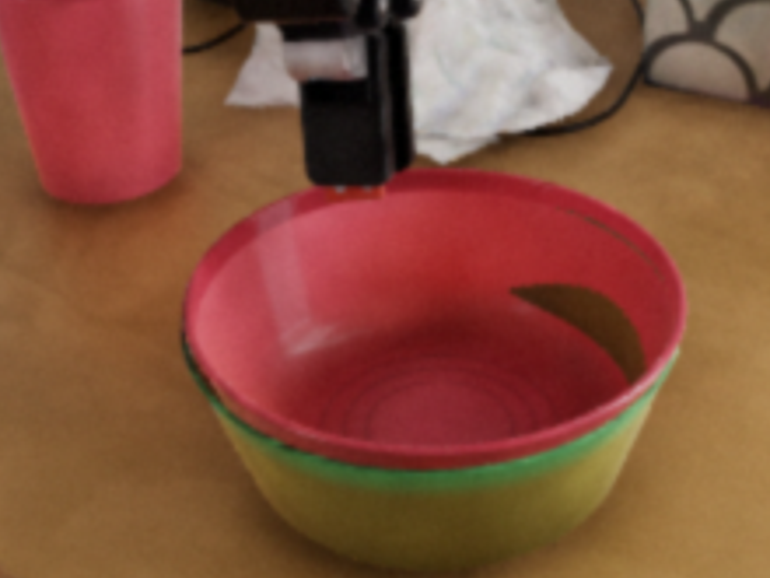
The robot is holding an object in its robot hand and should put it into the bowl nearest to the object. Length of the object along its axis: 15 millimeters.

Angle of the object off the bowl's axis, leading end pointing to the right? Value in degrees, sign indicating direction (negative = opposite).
1.3
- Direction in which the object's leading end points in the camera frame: [0.05, 0.99, 0.16]
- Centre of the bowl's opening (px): [434, 286]
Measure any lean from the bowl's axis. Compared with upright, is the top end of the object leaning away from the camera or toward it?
away
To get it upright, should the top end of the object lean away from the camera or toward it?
toward
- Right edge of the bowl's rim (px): [671, 271]
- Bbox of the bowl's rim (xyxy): [193, 173, 678, 445]
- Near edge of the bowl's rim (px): [452, 448]
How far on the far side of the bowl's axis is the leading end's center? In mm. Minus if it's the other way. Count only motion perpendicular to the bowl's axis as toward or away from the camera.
27
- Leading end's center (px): [354, 195]
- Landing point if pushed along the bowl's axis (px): [357, 232]
